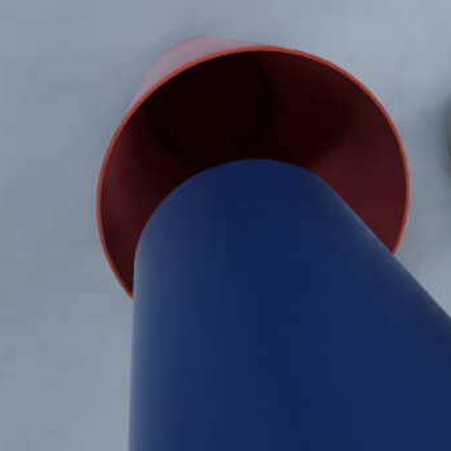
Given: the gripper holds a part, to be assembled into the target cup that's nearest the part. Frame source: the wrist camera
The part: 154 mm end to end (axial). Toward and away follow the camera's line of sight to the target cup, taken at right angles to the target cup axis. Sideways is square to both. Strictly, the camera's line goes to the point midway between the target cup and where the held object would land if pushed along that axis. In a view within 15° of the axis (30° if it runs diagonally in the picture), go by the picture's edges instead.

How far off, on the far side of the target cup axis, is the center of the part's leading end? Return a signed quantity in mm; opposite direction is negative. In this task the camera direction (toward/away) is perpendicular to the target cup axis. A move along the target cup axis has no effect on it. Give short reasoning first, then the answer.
Leading end at (245, 254), target cup at (258, 203)
Gap along the axis ≈ 13.8 mm
Pushed straight in, it lands at (238, 236)
Its miss has a component of 22.2 px away from the camera
Scale that way ≈ 3.24 px/mm
Offset = 22.2 / 3.24 = 6.9 mm
=> +6.9

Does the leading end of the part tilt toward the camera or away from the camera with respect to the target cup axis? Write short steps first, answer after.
If it were straight, the part would be seen about 23° from end-on
It's seen about 35° from end-on
Its back end leans 35 - 23 = 12° away from the camera, so its leading end points toward the camera
=> Toward
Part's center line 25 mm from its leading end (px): (265, 308)
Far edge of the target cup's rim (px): (312, 330)
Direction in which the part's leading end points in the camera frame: [-0.27, -0.41, 0.87]
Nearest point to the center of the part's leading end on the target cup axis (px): (266, 219)
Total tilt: 11°
